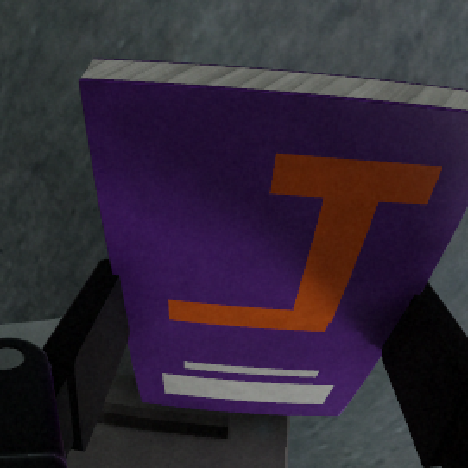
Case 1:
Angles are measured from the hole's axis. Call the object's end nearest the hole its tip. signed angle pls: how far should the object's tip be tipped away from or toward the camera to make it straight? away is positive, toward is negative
+4.6°
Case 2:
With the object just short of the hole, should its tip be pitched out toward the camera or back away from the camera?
Back away from the camera
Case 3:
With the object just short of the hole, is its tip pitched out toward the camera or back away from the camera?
Out toward the camera
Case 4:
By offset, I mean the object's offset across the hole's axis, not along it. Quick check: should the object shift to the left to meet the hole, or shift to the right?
It should shift to the left.
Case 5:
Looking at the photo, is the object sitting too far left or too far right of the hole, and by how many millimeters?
Too far right, 35 mm
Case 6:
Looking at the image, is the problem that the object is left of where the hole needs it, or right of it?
It's right of it.
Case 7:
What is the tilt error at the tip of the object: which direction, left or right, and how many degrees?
Left, 3.4°
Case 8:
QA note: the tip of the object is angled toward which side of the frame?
Left
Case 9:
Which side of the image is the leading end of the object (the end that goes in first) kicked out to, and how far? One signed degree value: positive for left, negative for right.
3.4°
